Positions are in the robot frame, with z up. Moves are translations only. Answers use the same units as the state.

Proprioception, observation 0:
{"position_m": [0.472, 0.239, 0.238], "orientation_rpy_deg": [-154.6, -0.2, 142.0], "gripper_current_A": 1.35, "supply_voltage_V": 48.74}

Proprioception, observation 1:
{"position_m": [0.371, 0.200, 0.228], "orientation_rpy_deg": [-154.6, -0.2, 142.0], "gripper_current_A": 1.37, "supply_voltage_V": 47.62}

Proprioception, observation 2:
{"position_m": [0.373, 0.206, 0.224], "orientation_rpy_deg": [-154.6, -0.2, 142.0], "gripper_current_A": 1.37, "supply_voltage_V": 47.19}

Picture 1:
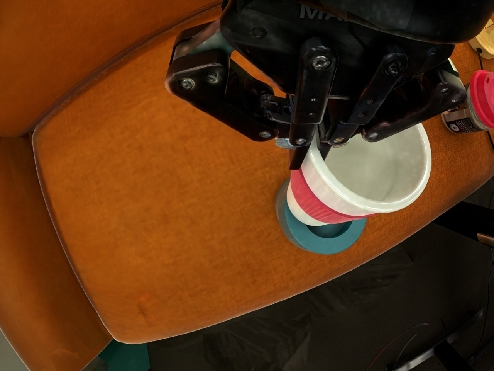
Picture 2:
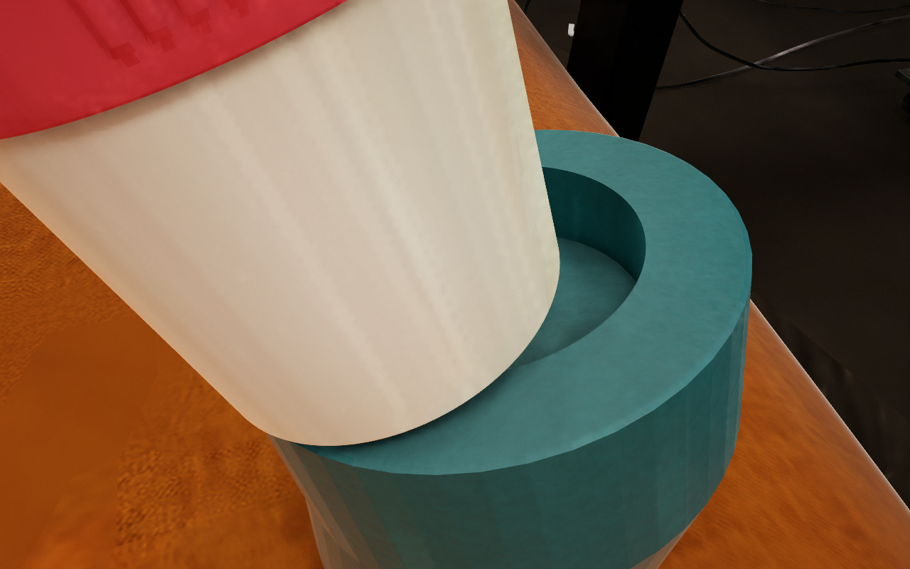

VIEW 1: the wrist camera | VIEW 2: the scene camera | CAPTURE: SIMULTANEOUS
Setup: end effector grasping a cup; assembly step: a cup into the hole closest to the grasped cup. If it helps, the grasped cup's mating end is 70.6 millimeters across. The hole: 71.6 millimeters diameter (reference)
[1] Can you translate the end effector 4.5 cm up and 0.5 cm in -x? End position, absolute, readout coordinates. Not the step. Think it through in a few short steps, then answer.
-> Now at [0.373, 0.206, 0.224]
Move by [-0.005, 0.000, 0.045]
x: 0.373 - 0.005 = 0.368
y: 0.206 + 0.000 = 0.206
z: 0.224 + 0.045 = 0.269
Answer: [0.368, 0.206, 0.269]
